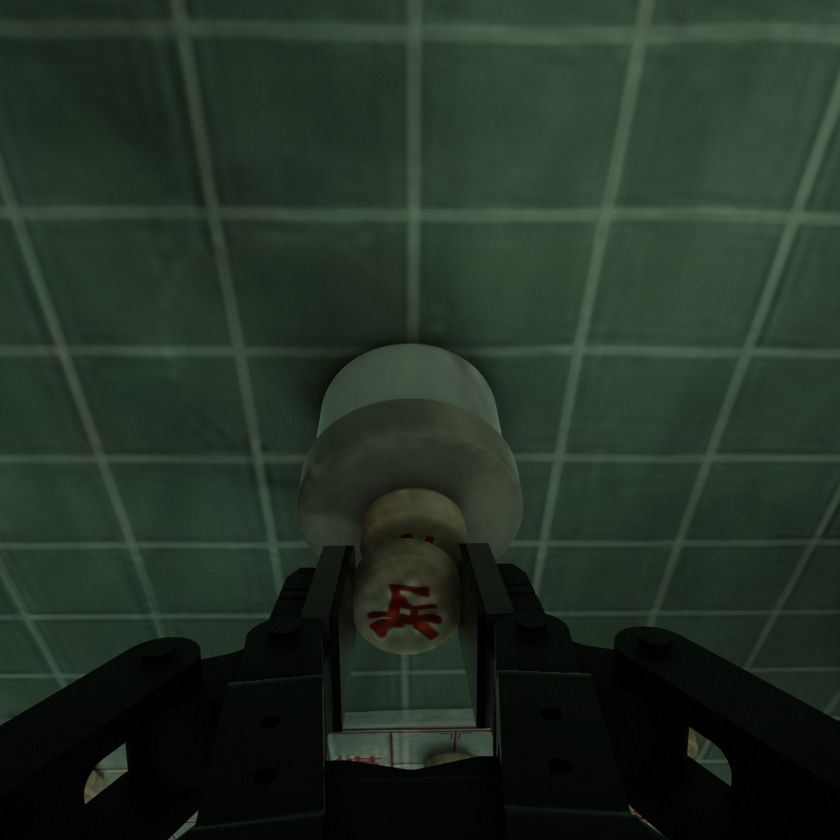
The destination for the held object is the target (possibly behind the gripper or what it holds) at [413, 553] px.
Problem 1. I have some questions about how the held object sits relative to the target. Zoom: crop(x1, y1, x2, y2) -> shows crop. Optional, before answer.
crop(300, 440, 540, 680)
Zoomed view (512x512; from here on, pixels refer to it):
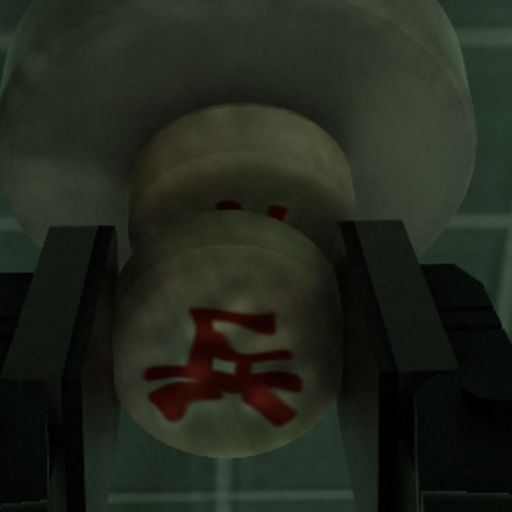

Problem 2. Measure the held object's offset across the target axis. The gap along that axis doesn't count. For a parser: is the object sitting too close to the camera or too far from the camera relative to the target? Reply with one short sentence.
It is too far from the camera.

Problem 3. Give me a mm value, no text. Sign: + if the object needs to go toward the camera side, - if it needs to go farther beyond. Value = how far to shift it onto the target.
4.5

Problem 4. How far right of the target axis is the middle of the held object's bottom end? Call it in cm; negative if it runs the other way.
-0.18

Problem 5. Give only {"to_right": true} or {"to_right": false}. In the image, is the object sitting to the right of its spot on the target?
{"to_right": false}

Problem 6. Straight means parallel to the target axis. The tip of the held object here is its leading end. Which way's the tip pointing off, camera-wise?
Away from the camera.

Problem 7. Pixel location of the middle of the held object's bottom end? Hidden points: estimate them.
(227, 308)

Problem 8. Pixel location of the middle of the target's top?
(242, 243)

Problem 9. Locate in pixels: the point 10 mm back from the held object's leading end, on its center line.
(228, 361)

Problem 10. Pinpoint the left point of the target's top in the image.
(127, 245)

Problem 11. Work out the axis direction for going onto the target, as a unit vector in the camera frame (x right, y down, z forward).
[-0.02, -0.60, 0.80]

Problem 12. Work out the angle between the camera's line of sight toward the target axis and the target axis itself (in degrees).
48.2°

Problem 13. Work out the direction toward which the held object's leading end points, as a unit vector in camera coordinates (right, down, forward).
[-0.03, -0.31, 0.95]

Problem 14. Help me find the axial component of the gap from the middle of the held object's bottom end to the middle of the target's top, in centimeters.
0.52 cm

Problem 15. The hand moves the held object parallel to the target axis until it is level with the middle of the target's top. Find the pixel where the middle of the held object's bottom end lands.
(226, 271)
